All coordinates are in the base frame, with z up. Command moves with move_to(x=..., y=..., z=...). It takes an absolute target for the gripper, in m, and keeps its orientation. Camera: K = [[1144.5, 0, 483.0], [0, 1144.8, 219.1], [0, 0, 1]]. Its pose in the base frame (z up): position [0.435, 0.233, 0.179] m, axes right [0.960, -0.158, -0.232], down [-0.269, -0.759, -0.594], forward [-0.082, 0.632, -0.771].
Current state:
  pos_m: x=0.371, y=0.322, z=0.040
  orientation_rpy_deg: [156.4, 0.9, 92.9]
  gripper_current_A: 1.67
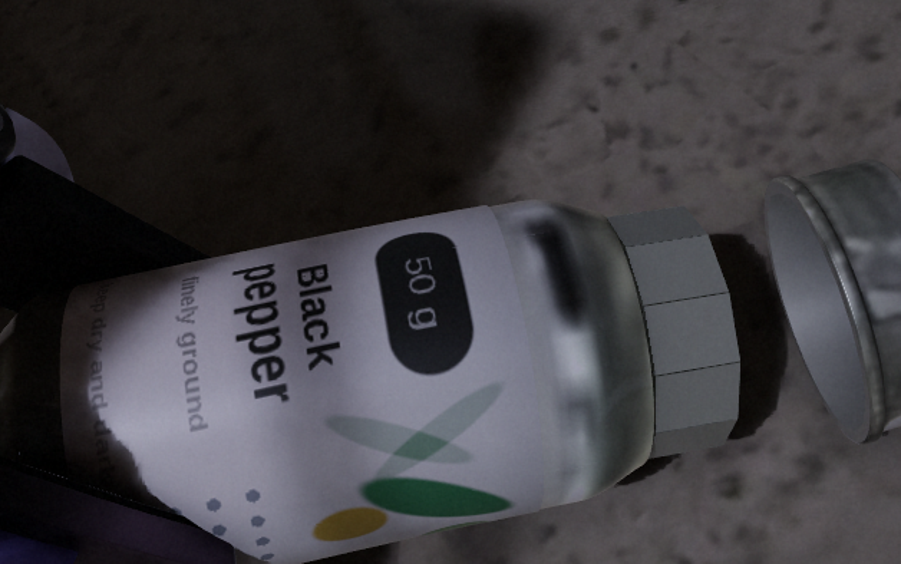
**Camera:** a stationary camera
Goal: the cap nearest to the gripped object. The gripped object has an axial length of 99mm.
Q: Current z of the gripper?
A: 0.040
